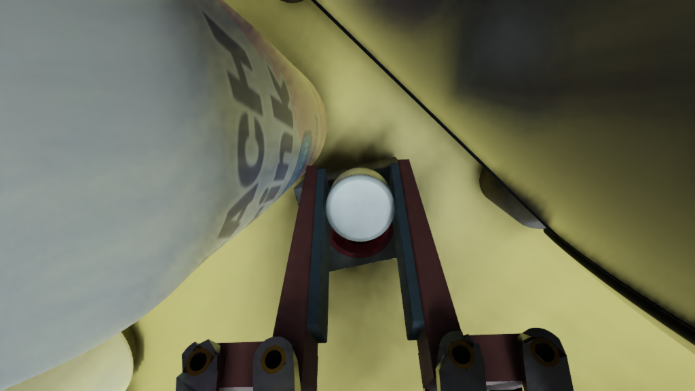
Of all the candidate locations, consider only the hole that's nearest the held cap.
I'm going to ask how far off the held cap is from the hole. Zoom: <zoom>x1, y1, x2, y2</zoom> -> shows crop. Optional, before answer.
<zoom>210, 60, 460, 310</zoom>
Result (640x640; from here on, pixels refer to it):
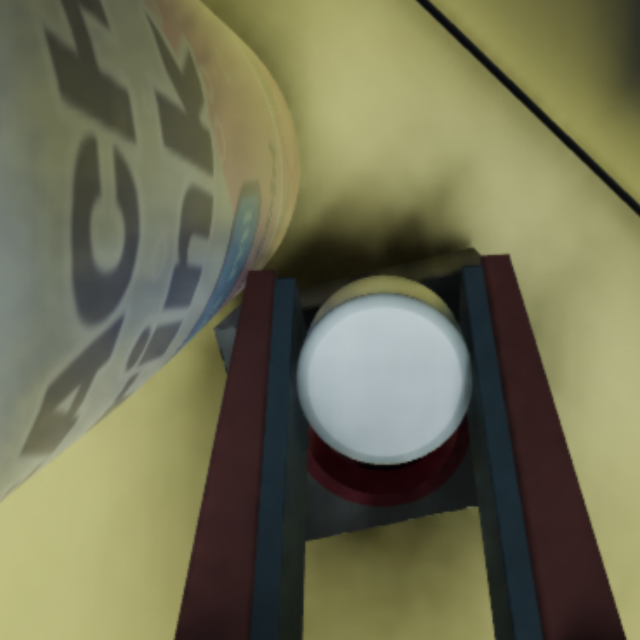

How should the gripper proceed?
Shift the held cap 18 mm away from the camera. Then guide it straight in.

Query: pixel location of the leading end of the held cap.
(384, 353)

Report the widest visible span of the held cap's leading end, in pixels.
157 px

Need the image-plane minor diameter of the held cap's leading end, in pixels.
152 px

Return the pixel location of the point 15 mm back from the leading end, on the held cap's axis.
(384, 374)

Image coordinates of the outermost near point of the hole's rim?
(383, 346)

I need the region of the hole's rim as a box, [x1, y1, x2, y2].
[302, 346, 458, 494]

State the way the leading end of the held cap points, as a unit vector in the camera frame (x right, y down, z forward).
[0.04, -0.20, 0.98]

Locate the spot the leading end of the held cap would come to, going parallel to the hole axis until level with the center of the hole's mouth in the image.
(385, 331)

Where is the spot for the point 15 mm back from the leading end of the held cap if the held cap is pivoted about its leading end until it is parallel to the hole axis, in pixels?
(383, 377)
